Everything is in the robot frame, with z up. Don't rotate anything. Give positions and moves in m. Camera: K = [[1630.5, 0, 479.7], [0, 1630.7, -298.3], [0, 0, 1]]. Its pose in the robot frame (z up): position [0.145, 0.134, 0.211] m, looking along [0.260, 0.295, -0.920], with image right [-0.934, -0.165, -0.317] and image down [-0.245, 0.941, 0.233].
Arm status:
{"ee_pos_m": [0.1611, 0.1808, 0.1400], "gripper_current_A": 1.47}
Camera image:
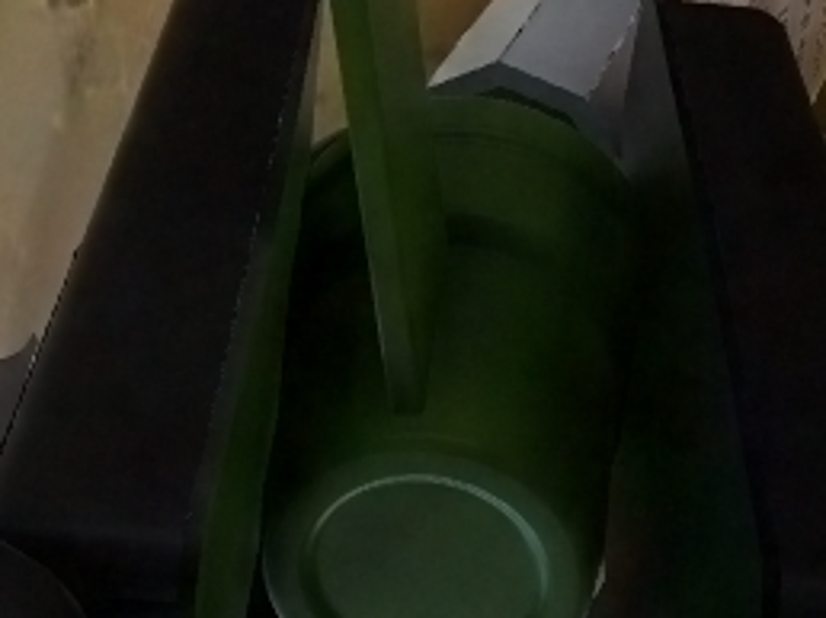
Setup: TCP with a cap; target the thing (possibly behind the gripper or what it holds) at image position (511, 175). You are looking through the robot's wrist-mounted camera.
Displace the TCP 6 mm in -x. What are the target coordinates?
[0.1551, 0.1808, 0.1400]
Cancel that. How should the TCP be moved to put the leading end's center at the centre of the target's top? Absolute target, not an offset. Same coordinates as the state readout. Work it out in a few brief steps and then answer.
Now at [0.1611, 0.1808, 0.1400]
Move by [-0.0005, -0.0022, -0.0042]
x: 0.1611 - 0.0005 = 0.1606
y: 0.1808 - 0.0022 = 0.1786
z: 0.1400 - 0.0042 = 0.1358
Final answer: [0.1606, 0.1786, 0.1358]
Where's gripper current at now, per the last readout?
1.47 A
